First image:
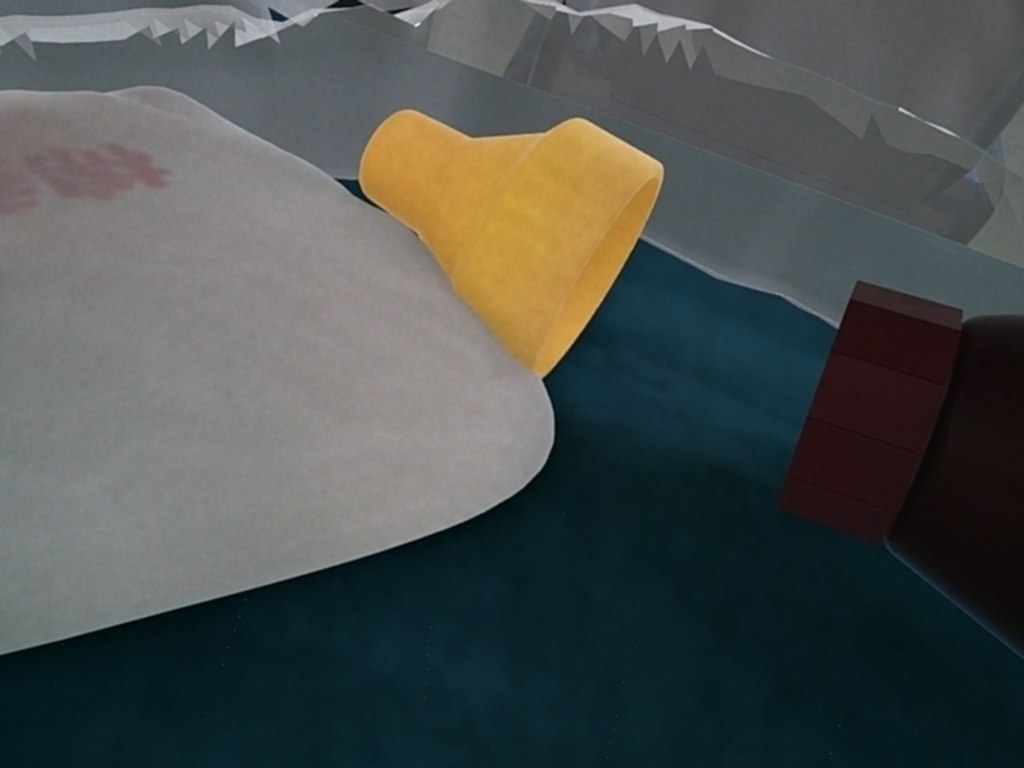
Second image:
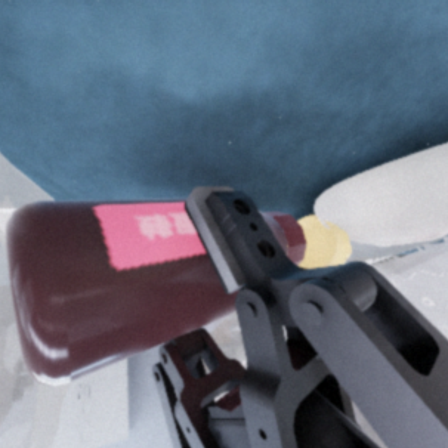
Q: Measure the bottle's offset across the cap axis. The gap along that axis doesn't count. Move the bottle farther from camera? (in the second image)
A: Yes
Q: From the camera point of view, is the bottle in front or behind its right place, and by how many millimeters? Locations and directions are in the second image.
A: In front, 8 mm
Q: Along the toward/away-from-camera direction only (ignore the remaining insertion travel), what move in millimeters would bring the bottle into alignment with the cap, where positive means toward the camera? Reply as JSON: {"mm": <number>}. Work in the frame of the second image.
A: {"mm": -8}
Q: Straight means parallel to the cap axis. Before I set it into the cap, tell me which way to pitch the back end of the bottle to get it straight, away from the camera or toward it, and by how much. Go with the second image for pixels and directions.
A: Away from the camera by 7°
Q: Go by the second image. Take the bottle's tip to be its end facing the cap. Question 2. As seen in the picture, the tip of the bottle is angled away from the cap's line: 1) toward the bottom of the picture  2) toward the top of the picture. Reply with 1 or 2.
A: 2
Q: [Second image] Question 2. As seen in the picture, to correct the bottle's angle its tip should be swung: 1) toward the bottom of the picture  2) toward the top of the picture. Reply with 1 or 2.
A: 1
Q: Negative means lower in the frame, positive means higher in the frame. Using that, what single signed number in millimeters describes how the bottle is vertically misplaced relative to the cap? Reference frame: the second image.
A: -2 mm
